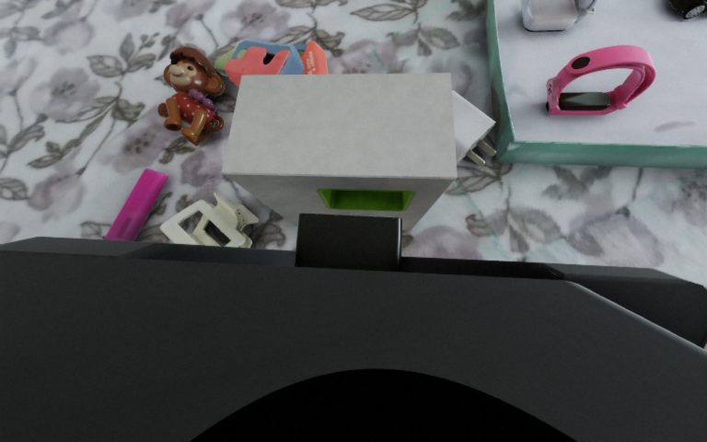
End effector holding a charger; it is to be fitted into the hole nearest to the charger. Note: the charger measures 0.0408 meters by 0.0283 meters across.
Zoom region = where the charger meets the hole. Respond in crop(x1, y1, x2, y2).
crop(180, 60, 450, 330)
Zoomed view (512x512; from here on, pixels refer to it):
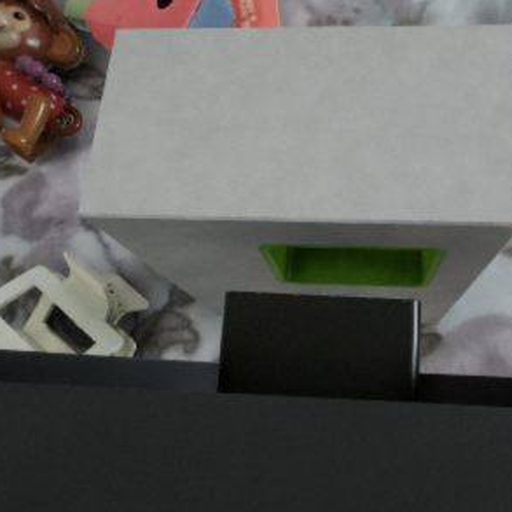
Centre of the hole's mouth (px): (351, 268)
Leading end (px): (323, 303)
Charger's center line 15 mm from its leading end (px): (320, 368)
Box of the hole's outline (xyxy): [266, 246, 438, 286]
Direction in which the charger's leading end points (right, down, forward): [0.05, -0.99, 0.14]
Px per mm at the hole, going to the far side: 1.2
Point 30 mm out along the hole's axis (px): (347, 377)
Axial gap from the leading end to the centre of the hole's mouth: 14.9 mm
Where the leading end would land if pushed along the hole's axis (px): (327, 244)
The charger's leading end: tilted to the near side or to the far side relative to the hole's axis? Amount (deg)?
Near side, 6 deg
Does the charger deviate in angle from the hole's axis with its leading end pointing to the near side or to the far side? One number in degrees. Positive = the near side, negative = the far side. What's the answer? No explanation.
6
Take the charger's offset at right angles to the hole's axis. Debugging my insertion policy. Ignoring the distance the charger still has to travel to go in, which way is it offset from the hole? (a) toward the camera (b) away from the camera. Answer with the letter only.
a
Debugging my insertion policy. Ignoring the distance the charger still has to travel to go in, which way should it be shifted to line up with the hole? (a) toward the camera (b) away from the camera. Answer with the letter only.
b
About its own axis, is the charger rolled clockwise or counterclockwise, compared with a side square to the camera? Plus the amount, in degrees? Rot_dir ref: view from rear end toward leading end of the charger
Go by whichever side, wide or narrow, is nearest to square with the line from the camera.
Counterclockwise, 1 deg
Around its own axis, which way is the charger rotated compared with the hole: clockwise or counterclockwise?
Clockwise
